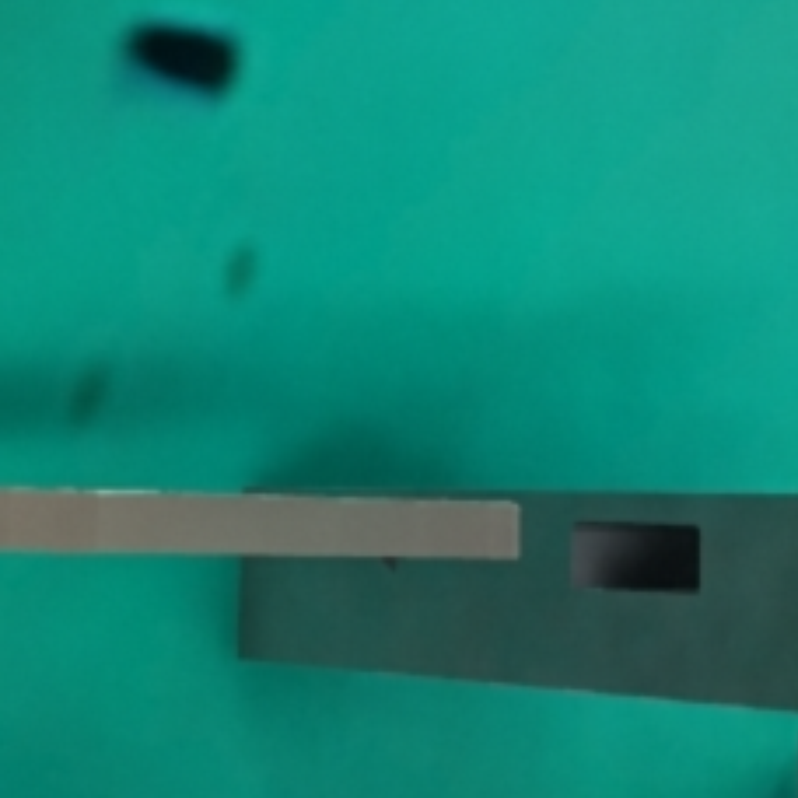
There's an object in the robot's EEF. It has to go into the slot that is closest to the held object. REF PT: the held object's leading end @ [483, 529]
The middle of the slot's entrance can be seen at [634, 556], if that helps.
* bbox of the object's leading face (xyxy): [443, 501, 526, 558]
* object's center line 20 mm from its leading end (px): [285, 524]
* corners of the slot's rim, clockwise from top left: [572, 521], [700, 524], [699, 594], [570, 587]
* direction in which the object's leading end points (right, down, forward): [0.88, 0.06, 0.47]
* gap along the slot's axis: 23.1 mm
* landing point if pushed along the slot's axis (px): [654, 533]
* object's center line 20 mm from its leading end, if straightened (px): [316, 524]
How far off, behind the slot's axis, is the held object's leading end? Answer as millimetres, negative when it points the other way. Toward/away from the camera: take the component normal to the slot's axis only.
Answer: -2.6
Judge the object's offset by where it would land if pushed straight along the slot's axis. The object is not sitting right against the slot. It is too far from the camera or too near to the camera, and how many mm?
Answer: Too near to the camera, by 2.6 mm.
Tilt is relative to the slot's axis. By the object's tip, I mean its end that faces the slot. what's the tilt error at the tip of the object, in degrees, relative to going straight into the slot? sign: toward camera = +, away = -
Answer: +14°
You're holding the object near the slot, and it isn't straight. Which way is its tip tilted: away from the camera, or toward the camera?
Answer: toward
